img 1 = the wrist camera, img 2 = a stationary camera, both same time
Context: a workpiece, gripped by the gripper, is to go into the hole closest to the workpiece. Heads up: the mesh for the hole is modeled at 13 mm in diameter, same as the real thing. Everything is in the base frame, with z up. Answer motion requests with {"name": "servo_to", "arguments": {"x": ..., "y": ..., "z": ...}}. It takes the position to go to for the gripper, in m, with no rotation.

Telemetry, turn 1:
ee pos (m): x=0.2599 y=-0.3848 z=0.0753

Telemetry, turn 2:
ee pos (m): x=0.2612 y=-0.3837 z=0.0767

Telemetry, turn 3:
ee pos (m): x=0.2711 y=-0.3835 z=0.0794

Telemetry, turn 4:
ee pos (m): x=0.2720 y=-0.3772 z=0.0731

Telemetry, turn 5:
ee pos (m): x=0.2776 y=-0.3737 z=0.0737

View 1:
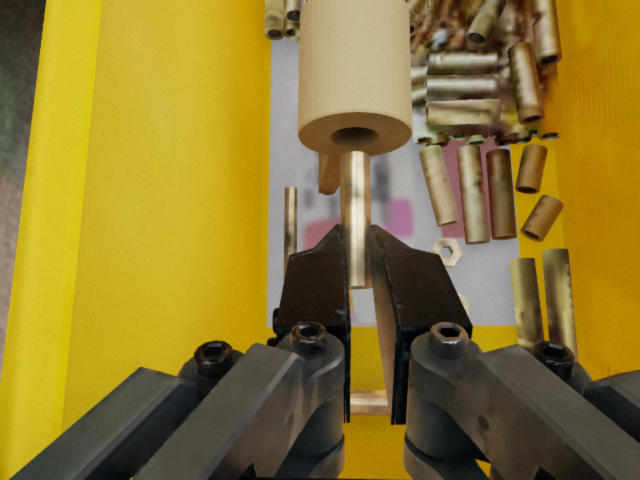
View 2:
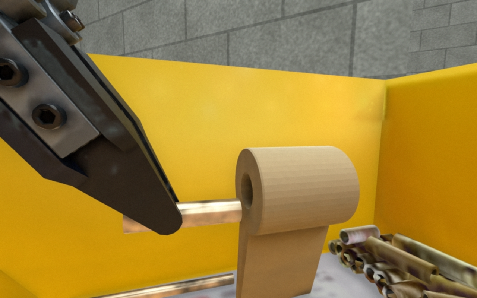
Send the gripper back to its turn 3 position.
{"name": "servo_to", "arguments": {"x": 0.2711, "y": -0.3835, "z": 0.0794}}
